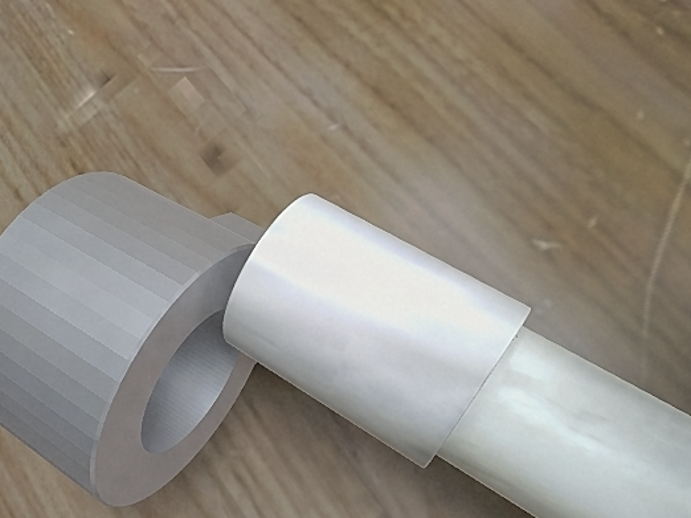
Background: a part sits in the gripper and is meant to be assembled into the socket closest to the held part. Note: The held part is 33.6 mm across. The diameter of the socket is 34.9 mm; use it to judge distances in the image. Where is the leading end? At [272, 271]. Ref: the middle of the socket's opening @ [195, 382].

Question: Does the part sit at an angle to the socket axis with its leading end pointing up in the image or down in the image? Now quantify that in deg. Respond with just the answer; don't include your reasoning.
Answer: 2 degrees up
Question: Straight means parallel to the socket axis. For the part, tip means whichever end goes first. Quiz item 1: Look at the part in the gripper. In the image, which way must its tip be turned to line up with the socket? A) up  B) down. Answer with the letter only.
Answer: B
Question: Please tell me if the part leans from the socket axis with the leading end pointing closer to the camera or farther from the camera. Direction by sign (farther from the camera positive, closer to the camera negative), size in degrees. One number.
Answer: -3
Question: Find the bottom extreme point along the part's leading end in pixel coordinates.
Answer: [227, 342]
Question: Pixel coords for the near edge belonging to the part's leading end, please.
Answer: [252, 249]
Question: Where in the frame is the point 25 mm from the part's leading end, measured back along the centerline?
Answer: [382, 335]
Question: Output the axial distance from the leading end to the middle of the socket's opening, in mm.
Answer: 3.8
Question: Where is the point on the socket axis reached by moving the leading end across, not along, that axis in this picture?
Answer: [209, 391]
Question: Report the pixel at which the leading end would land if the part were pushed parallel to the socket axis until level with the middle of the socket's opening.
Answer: [256, 262]
